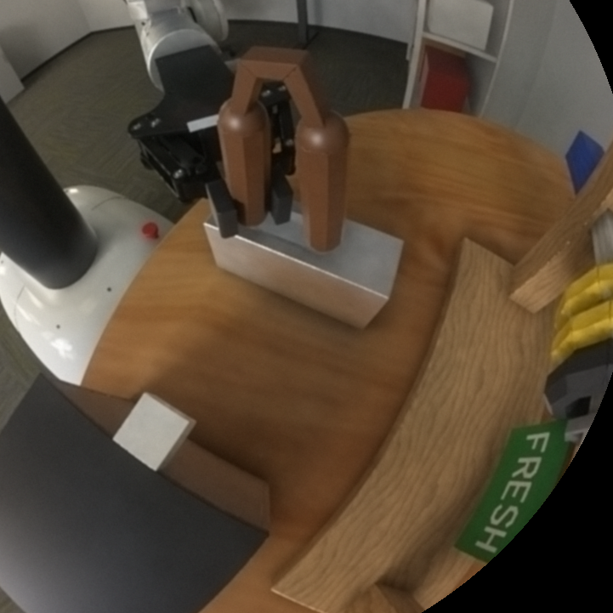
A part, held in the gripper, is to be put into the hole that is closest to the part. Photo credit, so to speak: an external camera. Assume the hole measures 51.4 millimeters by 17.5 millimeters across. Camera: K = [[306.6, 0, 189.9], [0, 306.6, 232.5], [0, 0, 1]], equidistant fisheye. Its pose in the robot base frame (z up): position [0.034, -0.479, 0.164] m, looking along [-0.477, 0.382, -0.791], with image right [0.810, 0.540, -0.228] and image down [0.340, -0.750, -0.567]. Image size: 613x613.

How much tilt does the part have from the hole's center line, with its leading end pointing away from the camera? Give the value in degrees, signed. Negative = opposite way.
1.3
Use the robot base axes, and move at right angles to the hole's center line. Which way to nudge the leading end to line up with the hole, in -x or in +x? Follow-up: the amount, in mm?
3.2 mm -x
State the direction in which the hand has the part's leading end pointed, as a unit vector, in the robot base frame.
[0.02, 0.03, -1.00]
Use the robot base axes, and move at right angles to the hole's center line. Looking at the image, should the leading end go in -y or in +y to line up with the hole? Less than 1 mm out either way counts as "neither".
+y
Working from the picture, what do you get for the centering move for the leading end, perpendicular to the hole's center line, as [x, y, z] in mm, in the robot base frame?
[-3.2, 7.8, 0.0]
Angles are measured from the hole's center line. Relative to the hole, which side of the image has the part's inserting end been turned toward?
Right
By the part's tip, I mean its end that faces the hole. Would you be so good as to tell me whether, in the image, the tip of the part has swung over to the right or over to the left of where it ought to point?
It has swung 1.6° over to the right.
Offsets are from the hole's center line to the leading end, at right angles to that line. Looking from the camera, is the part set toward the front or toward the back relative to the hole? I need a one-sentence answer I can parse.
It is set toward the front.
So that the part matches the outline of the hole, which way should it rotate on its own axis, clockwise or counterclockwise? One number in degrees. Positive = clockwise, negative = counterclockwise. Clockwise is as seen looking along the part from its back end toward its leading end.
1.8
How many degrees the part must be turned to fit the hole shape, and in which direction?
1.8° clockwise
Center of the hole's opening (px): [286, 225]
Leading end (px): [286, 231]
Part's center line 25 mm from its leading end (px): [285, 194]
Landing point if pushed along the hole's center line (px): [285, 239]
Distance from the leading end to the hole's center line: 8.4 mm
